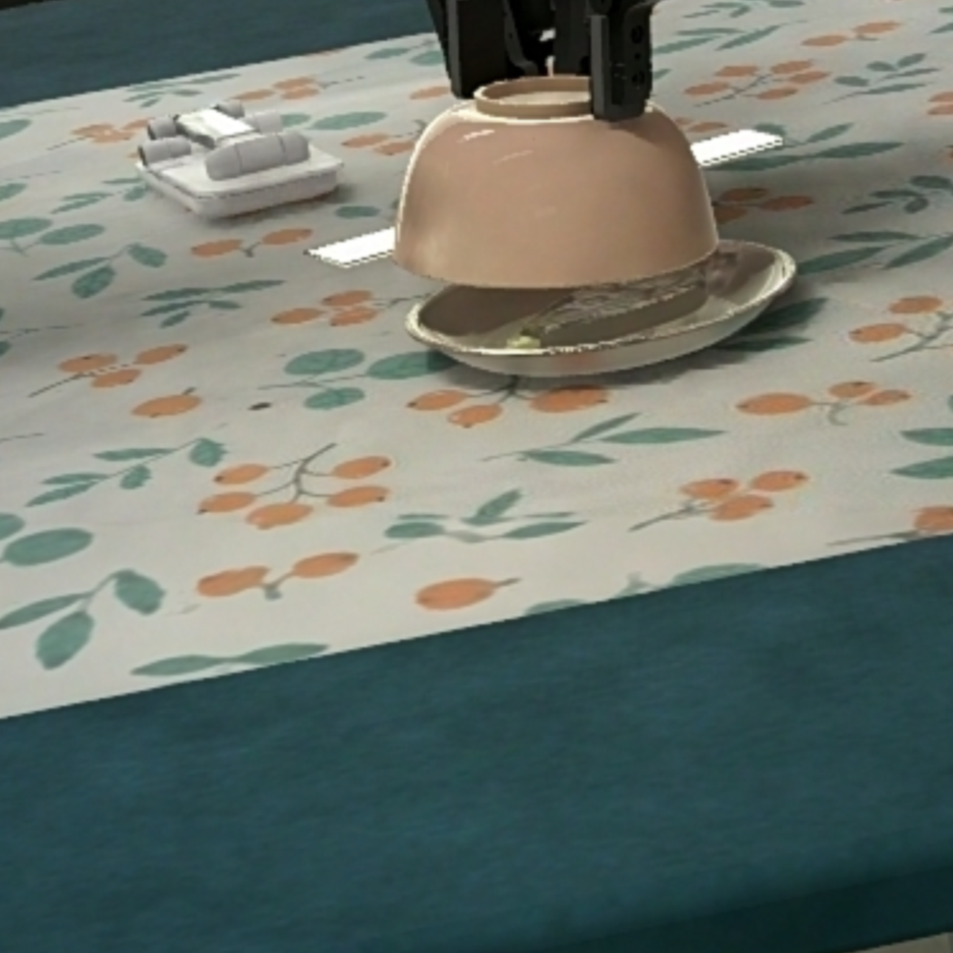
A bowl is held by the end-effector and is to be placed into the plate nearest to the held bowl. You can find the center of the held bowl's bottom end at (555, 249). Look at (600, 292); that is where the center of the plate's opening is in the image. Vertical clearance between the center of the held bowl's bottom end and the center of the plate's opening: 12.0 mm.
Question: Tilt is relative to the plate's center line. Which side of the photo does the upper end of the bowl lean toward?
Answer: The right.

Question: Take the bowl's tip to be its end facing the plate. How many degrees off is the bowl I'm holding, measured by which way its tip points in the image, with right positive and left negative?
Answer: -6°

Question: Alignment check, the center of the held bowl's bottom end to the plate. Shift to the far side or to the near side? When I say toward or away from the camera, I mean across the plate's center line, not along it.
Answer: Near side

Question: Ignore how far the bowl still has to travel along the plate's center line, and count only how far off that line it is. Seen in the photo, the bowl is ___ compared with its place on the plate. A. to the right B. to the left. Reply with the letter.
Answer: B

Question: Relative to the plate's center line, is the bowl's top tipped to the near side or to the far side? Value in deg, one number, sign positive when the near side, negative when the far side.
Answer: -1

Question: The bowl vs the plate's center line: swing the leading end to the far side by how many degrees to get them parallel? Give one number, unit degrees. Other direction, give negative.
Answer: 1

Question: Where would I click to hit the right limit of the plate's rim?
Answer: (784, 264)

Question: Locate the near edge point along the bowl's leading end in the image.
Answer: (561, 288)

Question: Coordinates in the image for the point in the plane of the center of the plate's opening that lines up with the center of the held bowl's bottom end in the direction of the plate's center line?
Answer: (560, 281)
